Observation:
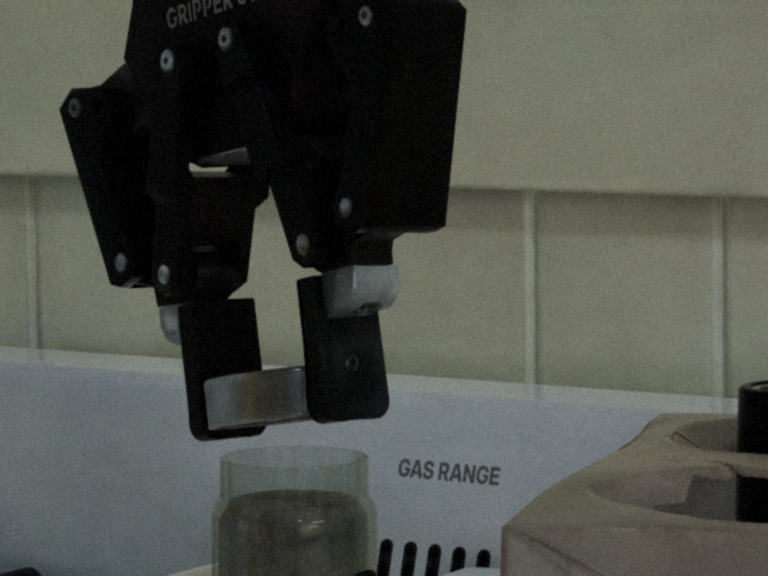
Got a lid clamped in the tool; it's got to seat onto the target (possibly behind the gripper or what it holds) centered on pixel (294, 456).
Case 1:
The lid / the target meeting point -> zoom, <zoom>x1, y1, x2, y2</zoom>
<zoom>160, 270, 460, 570</zoom>
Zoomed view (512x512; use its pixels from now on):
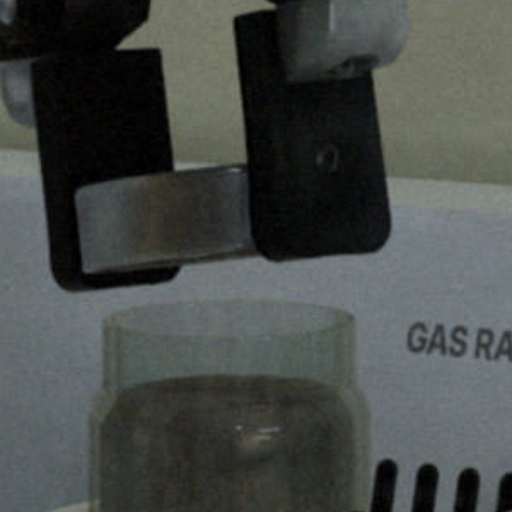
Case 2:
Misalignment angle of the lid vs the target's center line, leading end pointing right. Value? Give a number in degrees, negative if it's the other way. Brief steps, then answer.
Leading end at [228, 256]
10 mm back along its center line: [220, 191]
If it were straight, that would be at [227, 191]
The difference has a component of 7.2 px left
At about 6.55 px/mm, that's 7.2 / 6.55 = 1.1 mm
Its back end leans asin(1.1 / 10) = 6° that way, so its leading end points right
=> 6
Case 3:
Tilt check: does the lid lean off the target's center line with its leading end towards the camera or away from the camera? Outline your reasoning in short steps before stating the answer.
Leading end at [228, 256]
10 mm back along its center line: [220, 191]
If it were straight, that would be at [227, 191]
The difference has a component of 1.4 px away from the camera
At about 0.81 px/mm, that's 1.4 / 0.81 = 1.7 mm
Its back end leans asin(1.7 / 10) = 10° that way, so its leading end points towards the camera
=> towards
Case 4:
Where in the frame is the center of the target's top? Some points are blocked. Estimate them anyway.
[228, 318]
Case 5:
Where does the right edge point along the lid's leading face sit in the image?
[373, 239]
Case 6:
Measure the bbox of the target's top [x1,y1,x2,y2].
[101, 299, 356, 338]
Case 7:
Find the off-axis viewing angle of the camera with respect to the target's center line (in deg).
81°
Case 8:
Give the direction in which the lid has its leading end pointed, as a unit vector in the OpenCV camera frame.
[0.12, 0.99, -0.08]
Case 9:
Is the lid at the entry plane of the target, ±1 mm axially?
no
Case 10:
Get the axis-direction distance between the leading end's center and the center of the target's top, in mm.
9.4 mm
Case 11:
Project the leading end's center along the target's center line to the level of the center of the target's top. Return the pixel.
[228, 317]
